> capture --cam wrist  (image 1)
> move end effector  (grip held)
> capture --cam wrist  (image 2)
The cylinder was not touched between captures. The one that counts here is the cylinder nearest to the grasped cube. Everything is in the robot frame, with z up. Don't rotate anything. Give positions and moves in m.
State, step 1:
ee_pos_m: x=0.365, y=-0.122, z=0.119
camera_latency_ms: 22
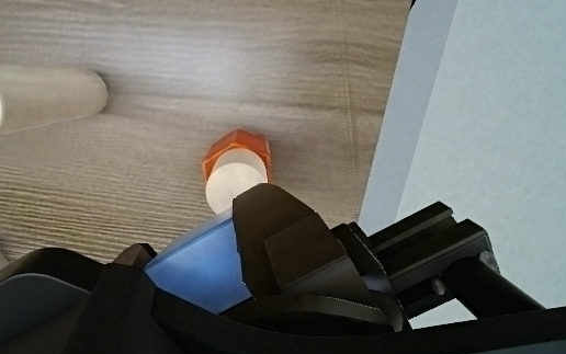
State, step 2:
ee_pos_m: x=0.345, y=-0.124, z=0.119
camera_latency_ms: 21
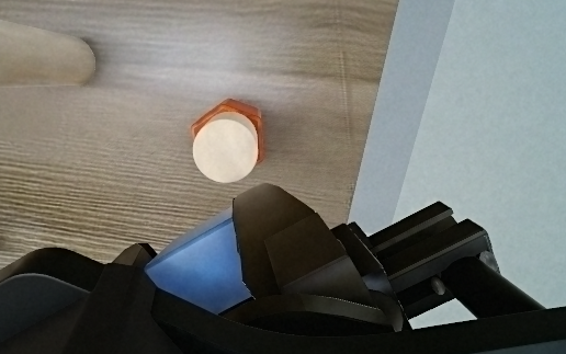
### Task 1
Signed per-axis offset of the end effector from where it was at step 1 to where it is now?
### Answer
x=-0.020, y=-0.002, z=0.000
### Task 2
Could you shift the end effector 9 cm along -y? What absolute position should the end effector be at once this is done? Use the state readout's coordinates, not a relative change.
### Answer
x=0.345, y=-0.214, z=0.119
